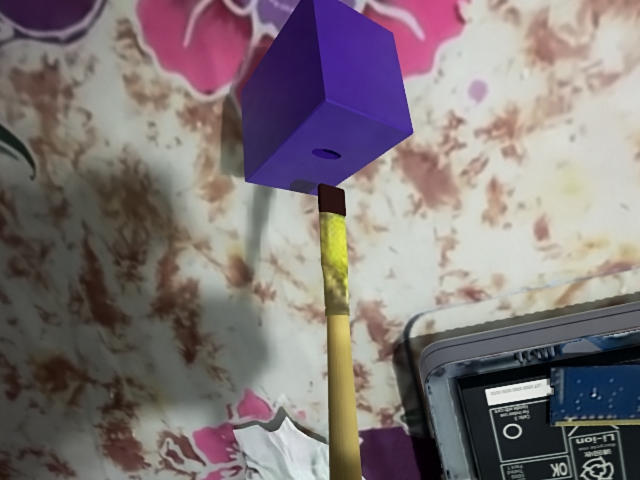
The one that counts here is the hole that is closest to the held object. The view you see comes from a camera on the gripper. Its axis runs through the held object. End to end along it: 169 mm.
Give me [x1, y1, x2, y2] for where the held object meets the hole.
[190, 120, 380, 310]
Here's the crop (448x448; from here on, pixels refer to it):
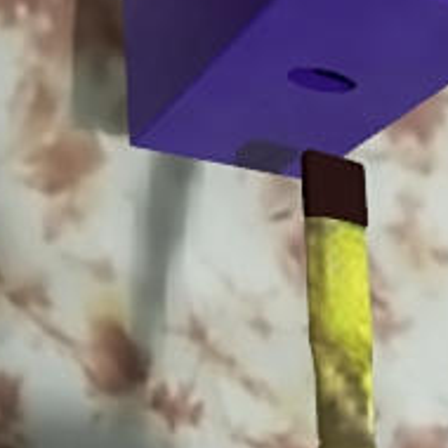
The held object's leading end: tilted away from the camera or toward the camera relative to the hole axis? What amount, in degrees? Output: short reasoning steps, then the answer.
Leading end at (332, 157)
30 mm back along its center line: (343, 373)
If it were straight, that would be at (358, 373)
The difference has a component of 0.8 px toward the camera
At about 1.46 px/mm, that's 0.8 / 1.46 = 0.5 mm
Its rear end leans asin(0.5 / 30) = 1° that way, so its leading end points away from the camera
=> 1° away
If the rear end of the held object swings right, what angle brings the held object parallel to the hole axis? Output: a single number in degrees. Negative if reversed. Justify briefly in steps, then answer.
Leading end at (332, 157)
30 mm back along its center line: (343, 373)
If it were straight, that would be at (358, 373)
The difference has a component of 15.6 px left
At about 7.95 px/mm, that's 15.6 / 7.95 = 2.0 mm
Its rear end leans asin(2.0 / 30) = 4° that way, so its leading end points right
=> 4
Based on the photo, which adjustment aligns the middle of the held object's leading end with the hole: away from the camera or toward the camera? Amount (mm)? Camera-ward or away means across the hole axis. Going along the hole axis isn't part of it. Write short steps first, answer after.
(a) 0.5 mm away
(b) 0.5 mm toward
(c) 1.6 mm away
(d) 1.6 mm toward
Leading end at (332, 157), hole at (321, 80)
Gap along the axis ≈ 11.0 mm
Pushed straight in, it lands at (323, 86)
Its miss has a component of 6.0 px away from the camera
Scale that way ≈ 3.68 px/mm
Offset = 6.0 / 3.68 = 1.6 mm
=> d
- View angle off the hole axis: 60°
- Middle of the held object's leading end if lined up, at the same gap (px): (330, 152)
